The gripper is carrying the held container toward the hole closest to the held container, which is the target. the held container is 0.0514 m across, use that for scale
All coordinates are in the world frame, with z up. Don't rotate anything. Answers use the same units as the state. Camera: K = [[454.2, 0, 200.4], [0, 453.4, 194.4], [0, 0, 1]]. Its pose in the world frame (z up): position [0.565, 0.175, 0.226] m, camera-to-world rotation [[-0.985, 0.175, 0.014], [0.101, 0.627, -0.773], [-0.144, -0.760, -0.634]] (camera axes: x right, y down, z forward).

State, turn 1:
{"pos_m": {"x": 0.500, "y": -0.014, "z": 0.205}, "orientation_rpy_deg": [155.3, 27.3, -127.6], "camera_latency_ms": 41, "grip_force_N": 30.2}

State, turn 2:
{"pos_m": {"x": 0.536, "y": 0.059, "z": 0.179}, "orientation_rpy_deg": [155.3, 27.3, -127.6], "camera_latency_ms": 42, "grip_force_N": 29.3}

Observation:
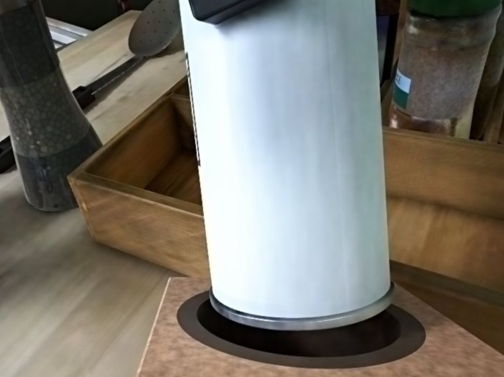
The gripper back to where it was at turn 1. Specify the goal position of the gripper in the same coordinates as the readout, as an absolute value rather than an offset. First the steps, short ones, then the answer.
Now at {"x": 0.536, "y": 0.059, "z": 0.179}
Move by {"x": -0.036, "y": -0.073, "z": 0.026}
x: 0.536 - 0.036 = 0.500
y: 0.059 - 0.073 = -0.014
z: 0.179 + 0.026 = 0.205
So: {"x": 0.500, "y": -0.014, "z": 0.205}
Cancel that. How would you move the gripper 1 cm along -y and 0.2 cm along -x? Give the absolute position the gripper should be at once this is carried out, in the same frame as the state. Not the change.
{"x": 0.534, "y": 0.049, "z": 0.179}
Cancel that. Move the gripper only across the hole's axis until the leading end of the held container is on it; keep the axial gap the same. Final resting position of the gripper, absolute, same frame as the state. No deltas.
{"x": 0.537, "y": 0.059, "z": 0.179}
